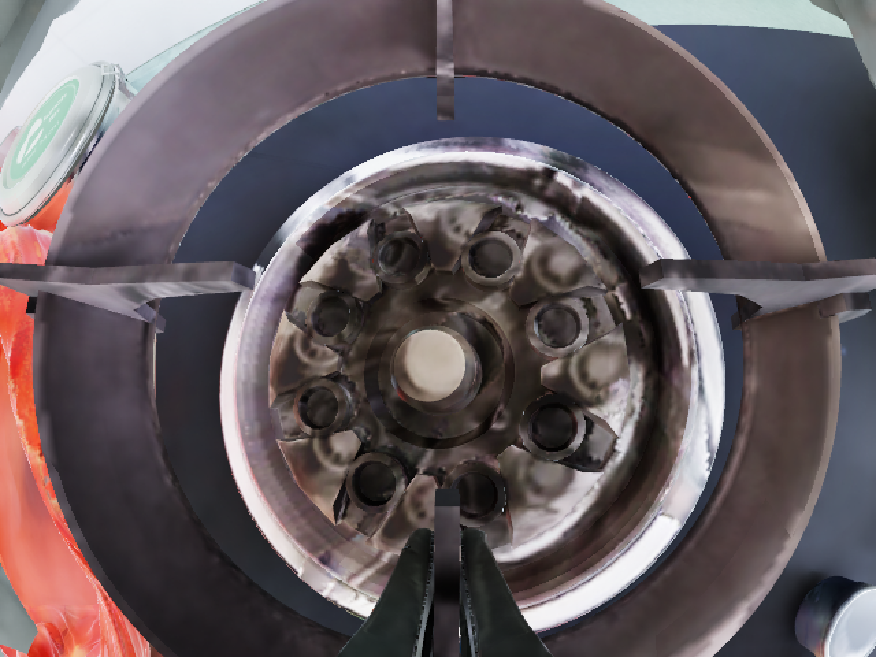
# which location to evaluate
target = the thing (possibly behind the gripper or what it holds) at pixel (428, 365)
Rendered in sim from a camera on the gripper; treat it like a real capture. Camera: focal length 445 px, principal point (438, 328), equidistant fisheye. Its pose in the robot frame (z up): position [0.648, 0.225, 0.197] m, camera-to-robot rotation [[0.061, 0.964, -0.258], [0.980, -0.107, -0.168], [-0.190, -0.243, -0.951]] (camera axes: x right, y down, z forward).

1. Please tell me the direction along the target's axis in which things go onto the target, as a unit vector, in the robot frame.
[0.00, 0.00, -1.00]

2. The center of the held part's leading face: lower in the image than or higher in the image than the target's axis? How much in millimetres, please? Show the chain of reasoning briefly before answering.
Leading end at (447, 325), target at (428, 365)
Gap along the axis ≈ 19.0 mm
Pushed straight on, it lands at (456, 339)
Its miss has a component of 25.0 px toward the top of the picture
Scale that way ≈ 2.76 px/mm
Offset = 25.0 / 2.76 = 9.1 mm
Answer: 9.1 mm higher

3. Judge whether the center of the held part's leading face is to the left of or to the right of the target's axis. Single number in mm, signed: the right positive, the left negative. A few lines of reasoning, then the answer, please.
Leading end at (447, 325), target at (428, 365)
Gap along the axis ≈ 19.0 mm
Pushed straight on, it lands at (456, 339)
Its miss has a component of 28.3 px to the right
Scale that way ≈ 2.78 px/mm
Offset = 28.3 / 2.78 = 10.2 mm
Answer: 10.2

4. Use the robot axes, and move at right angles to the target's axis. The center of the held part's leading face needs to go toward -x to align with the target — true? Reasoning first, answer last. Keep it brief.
Move to the right ≈ -10.2 mm, along [0.06, 1.00, 0.00]
Move toward the bottom of the picture ≈ 9.0 mm, along [1.00, -0.06, 0.00]
x: -10.2 × 0.06 + 9.0 × 1.0 = 8.4 mm
Answer: No

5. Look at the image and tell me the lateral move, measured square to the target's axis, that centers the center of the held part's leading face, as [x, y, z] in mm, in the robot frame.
[8.4, -10.7, 0.0]

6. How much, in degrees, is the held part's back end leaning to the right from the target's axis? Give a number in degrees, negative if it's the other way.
9

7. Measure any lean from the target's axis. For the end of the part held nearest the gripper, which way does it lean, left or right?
right
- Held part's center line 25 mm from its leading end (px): (447, 300)
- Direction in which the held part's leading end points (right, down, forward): [0.03, 0.26, 0.97]
